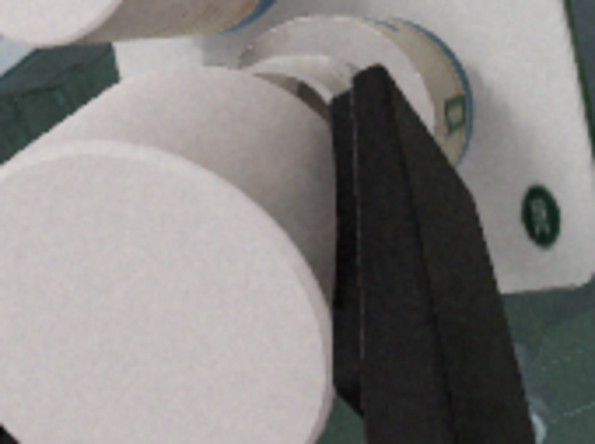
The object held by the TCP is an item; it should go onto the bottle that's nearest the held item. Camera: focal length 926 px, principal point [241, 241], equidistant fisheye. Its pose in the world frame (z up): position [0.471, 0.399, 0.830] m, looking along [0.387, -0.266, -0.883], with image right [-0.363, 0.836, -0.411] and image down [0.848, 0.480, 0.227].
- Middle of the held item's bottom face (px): [207, 231]
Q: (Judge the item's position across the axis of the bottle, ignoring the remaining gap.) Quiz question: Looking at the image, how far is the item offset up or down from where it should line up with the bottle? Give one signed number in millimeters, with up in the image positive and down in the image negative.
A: -6.7 mm
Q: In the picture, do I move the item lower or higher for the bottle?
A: Move it higher in the picture.
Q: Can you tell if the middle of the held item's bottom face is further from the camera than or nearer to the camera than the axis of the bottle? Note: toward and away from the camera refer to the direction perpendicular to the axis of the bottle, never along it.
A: Nearer
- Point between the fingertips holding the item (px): [244, 223]
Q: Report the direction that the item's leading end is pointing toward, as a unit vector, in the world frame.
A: [-0.12, -0.21, -0.97]
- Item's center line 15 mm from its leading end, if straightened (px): [143, 262]
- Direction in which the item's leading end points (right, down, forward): [0.27, -0.42, 0.87]
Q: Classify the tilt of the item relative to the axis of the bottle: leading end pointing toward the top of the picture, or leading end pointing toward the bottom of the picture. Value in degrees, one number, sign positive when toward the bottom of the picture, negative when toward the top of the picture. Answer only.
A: -14
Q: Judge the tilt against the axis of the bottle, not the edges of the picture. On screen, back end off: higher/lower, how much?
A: Lower, 14°
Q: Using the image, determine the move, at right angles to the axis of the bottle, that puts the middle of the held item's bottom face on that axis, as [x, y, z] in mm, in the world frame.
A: [-1.8, -7.3, 0.0]
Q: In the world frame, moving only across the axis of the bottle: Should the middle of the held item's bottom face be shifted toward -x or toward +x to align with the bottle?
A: -x
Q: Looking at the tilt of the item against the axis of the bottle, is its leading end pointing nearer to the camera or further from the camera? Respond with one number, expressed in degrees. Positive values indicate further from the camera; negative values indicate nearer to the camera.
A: 3
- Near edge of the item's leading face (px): [360, 167]
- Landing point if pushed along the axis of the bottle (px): [307, 182]
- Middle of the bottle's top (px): [270, 149]
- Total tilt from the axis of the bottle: 14°
